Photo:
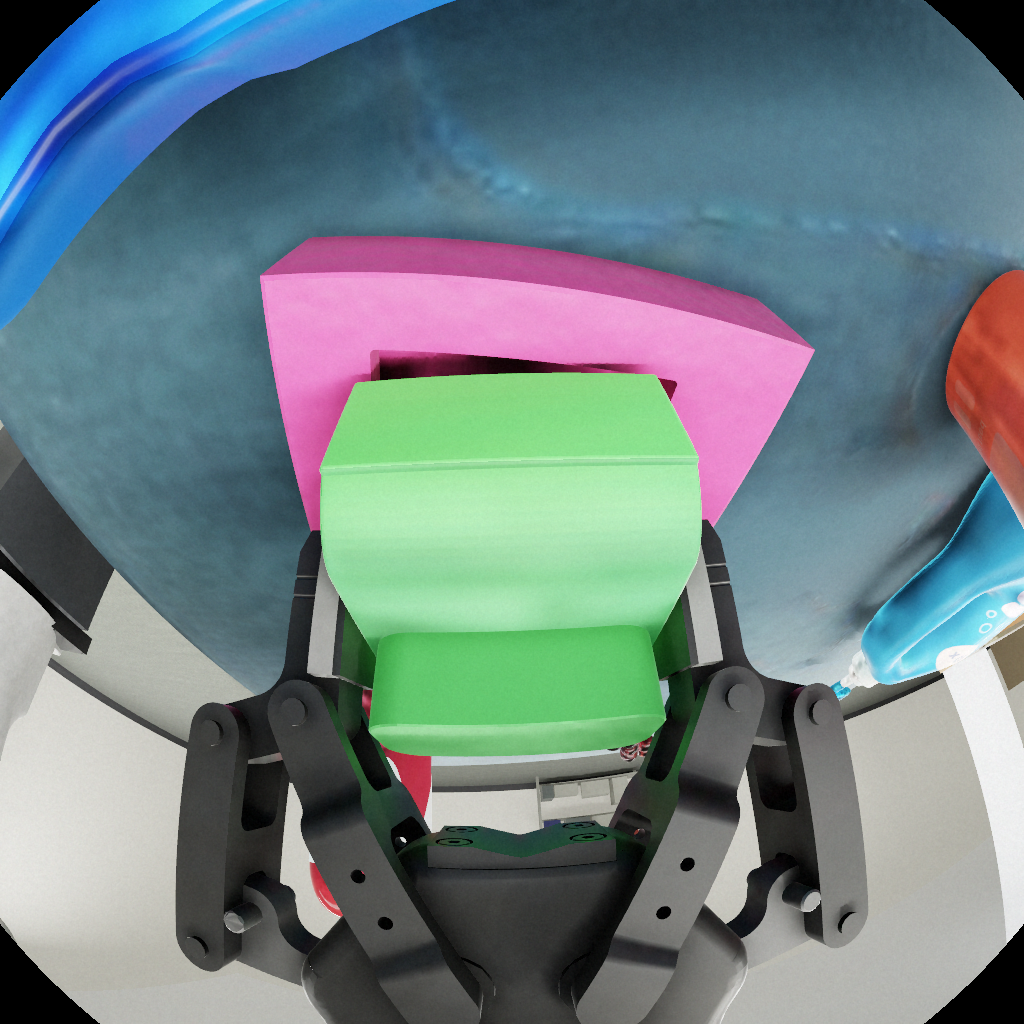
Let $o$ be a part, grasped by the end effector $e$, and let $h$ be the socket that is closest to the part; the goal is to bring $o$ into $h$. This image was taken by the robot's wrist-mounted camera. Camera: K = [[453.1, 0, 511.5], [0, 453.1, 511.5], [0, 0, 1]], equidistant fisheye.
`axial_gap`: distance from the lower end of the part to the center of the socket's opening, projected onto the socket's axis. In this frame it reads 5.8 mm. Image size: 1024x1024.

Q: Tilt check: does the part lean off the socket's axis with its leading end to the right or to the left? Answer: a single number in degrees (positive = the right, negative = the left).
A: +1
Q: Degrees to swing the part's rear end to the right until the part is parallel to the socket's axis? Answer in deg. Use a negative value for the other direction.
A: +1
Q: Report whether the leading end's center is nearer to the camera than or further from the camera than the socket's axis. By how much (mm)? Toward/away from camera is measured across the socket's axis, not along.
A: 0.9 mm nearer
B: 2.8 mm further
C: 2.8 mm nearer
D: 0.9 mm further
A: C
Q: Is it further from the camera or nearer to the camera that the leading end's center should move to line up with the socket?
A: Further
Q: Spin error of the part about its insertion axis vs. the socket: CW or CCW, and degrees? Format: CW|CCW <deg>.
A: CCW 9
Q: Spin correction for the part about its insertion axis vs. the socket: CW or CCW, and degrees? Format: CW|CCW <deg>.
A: CW 9
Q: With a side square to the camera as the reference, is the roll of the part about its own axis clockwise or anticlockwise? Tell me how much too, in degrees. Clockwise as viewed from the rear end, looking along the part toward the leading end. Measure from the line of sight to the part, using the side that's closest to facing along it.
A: Clockwise, 1°
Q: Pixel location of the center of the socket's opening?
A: (510, 478)
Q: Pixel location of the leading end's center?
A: (508, 486)
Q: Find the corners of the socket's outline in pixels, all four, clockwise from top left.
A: (369, 349), (678, 381), (599, 561), (385, 552)
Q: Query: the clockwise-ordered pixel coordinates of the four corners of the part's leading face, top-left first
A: (353, 382), (658, 374), (614, 558), (405, 564)
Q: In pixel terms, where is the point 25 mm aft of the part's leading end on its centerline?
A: (512, 571)
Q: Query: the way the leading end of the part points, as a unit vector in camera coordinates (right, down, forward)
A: [-0.03, -0.74, 0.68]
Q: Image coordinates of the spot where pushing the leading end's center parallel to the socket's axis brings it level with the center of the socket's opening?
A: (507, 470)
